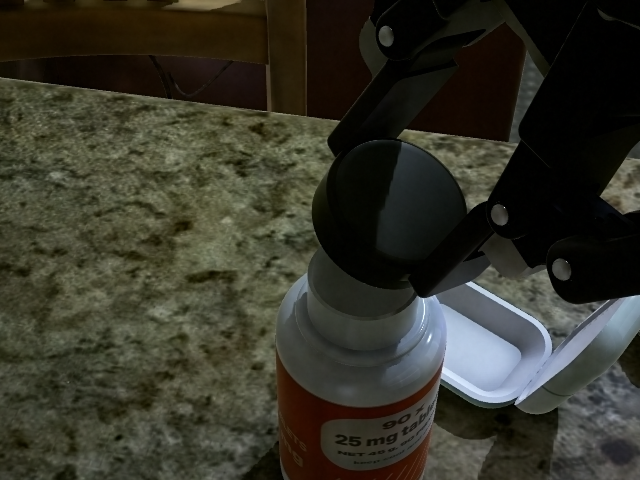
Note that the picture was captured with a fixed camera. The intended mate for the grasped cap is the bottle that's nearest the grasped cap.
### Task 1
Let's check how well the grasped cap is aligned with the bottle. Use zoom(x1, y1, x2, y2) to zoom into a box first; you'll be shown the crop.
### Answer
zoom(270, 80, 560, 370)
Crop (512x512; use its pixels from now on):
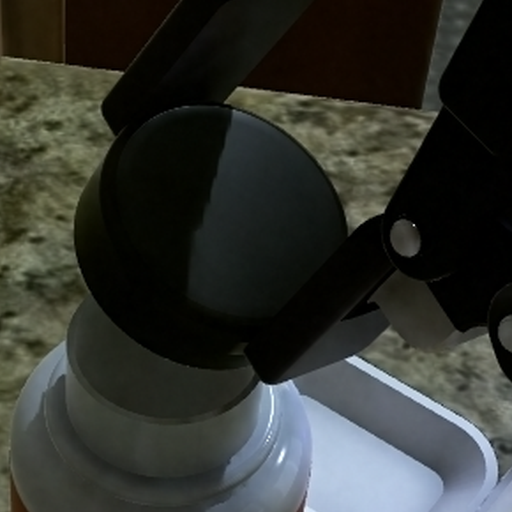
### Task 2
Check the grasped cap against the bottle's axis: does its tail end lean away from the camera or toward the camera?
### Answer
Toward
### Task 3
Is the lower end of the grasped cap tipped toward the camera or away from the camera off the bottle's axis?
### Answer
Away
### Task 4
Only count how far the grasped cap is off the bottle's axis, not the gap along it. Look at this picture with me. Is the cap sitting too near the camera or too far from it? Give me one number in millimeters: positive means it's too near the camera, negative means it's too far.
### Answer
-8.2 mm
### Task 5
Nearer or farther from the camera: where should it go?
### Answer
nearer
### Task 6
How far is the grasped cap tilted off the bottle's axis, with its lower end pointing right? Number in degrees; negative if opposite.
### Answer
-20
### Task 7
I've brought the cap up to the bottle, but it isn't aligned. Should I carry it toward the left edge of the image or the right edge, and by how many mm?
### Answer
The left edge, 3.3 mm
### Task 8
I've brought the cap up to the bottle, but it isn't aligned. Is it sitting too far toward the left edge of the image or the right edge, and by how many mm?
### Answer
The right edge, 3.3 mm
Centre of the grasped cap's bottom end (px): (194, 255)
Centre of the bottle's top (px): (166, 343)
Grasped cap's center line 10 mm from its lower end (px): (219, 223)
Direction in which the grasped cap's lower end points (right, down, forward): [-0.33, 0.47, 0.82]
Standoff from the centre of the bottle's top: 11.9 mm
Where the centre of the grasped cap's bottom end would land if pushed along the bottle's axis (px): (190, 305)
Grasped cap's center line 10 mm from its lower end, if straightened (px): (197, 211)
